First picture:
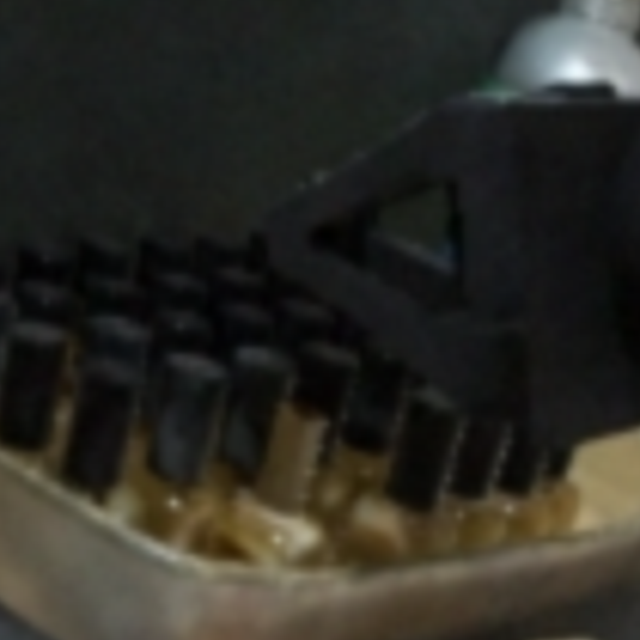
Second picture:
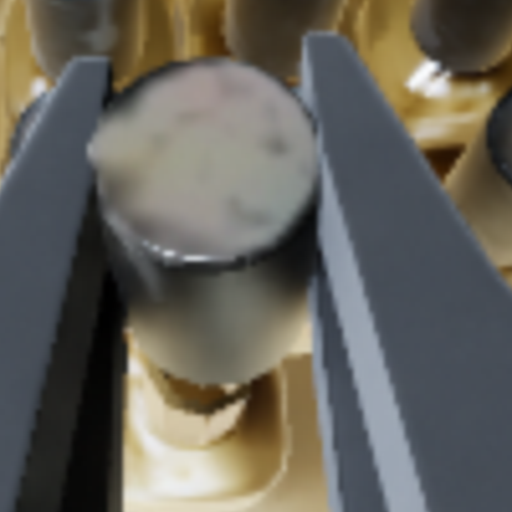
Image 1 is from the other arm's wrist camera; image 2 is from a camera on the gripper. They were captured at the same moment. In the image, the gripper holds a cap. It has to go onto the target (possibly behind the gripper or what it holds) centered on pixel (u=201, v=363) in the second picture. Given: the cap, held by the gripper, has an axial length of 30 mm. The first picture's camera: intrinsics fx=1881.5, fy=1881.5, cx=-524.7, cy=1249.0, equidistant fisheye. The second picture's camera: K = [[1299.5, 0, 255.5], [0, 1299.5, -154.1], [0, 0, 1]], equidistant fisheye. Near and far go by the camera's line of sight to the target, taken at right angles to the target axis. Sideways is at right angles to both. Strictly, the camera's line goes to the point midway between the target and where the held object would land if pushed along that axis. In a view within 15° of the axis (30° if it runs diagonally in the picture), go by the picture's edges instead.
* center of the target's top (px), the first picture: (302, 412)
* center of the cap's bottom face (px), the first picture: (329, 299)
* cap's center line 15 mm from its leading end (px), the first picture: (334, 239)
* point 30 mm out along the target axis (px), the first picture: (329, 297)
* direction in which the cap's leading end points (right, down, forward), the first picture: [0.10, 0.70, 0.71]
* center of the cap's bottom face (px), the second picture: (216, 300)
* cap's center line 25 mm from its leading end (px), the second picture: (208, 184)
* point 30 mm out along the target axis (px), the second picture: (217, 299)
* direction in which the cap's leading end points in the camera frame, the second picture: [0.00, 0.62, 0.78]
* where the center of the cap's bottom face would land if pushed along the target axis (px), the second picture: (201, 363)
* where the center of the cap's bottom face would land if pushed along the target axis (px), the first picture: (302, 412)

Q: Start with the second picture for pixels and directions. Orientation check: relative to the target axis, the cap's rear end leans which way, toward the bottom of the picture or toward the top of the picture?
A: up

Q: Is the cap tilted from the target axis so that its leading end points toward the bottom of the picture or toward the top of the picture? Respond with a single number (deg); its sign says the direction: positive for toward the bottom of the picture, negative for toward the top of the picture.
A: 5

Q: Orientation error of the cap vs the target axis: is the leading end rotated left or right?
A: right
